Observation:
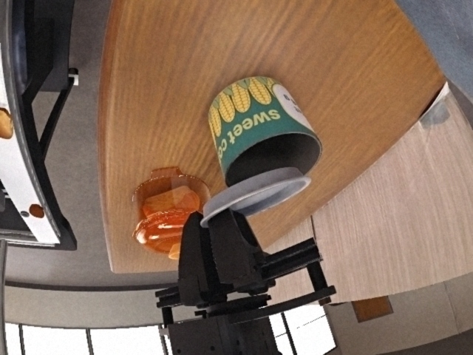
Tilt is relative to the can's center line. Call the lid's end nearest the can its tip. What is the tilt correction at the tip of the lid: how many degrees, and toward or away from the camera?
15° away from the camera
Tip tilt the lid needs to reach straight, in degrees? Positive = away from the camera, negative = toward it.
+15°
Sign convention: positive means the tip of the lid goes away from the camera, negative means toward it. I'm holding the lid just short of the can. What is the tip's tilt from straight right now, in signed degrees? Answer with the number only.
-15
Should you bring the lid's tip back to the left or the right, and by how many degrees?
The right, 3°
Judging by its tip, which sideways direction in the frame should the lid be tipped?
Right
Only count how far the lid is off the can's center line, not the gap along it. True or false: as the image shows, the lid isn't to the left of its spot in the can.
False
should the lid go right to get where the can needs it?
yes
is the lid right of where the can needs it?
no
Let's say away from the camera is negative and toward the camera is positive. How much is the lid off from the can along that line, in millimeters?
+6.7 mm
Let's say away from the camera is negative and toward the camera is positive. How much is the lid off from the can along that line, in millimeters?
+6.7 mm
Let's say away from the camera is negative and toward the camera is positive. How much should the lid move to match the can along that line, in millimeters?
-6.7 mm
